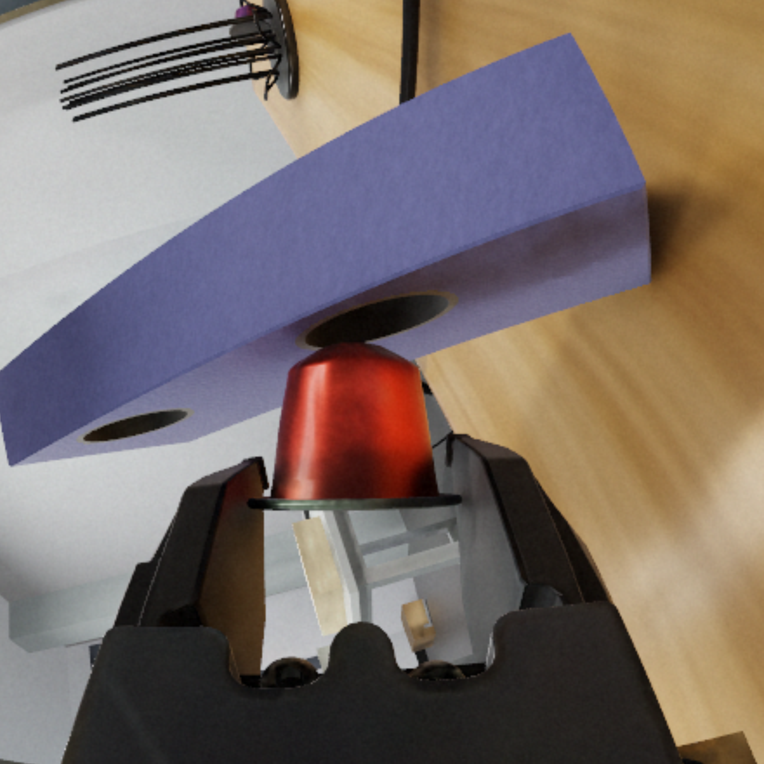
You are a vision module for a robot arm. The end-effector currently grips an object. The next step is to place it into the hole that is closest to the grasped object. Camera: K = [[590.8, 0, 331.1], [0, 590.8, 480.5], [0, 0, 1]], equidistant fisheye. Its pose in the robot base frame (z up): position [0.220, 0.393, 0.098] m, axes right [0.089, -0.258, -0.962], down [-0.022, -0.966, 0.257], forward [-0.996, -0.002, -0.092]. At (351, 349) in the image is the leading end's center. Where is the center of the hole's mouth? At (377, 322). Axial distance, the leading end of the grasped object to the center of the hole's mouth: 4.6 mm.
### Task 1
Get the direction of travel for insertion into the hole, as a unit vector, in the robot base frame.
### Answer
[0.00, 1.00, 0.00]
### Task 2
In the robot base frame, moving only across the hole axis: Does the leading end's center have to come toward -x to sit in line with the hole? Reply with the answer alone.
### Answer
Yes
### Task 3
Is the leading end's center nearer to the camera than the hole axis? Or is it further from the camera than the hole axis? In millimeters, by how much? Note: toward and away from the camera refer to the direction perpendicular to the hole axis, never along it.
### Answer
Nearer, 4.6 mm
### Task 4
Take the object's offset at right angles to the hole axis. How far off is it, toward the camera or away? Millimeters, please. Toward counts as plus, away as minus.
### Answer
+4.6 mm
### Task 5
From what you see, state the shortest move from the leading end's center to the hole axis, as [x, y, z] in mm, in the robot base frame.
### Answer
[-3.3, 0.0, -6.6]
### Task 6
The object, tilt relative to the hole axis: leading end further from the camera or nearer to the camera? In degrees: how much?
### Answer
Further, 2.1°
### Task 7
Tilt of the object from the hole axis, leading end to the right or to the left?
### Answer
Right
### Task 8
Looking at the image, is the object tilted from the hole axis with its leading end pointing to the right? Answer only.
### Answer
Yes
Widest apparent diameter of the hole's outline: 149 px
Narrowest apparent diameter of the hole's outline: 35 px
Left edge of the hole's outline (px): (305, 343)
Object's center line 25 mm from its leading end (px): (354, 491)
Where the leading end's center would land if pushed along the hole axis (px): (345, 325)
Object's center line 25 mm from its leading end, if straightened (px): (389, 487)
